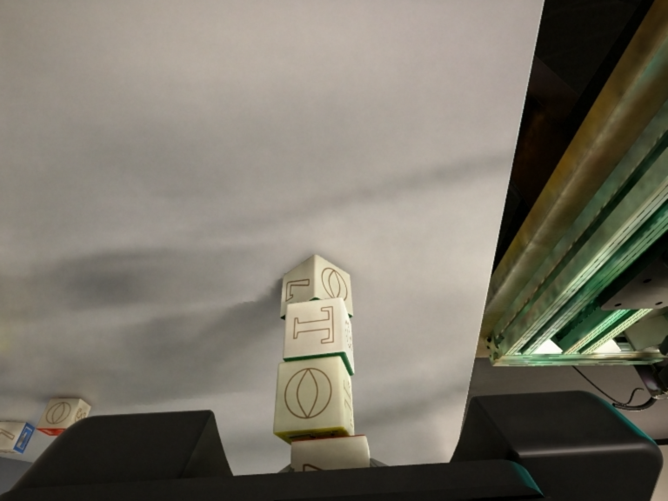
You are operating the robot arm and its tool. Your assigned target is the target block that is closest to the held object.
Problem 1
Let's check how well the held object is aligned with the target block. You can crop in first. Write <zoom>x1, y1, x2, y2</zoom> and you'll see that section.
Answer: <zoom>210, 281, 430, 501</zoom>
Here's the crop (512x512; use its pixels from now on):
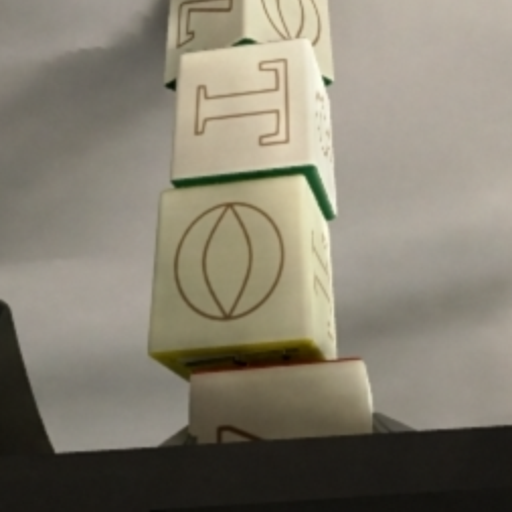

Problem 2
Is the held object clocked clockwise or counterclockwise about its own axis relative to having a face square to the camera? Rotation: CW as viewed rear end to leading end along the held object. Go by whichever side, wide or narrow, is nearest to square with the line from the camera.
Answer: Counterclockwise

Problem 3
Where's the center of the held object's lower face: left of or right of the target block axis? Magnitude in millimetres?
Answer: Right, 7.1 mm

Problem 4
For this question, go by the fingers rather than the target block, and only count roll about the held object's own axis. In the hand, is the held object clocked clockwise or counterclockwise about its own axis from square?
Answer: Counterclockwise

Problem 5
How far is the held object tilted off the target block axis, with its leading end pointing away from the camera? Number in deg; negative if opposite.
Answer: 0
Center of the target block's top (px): [247, 368]
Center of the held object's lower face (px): [286, 380]
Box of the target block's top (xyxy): [143, 341, 339, 389]
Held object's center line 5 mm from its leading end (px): [287, 411]
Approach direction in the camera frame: [-0.04, -0.76, 0.65]
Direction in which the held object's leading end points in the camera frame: [-0.06, -0.76, 0.65]
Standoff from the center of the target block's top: 2.2 mm
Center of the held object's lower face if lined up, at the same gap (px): [247, 381]
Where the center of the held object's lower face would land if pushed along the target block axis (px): [285, 366]
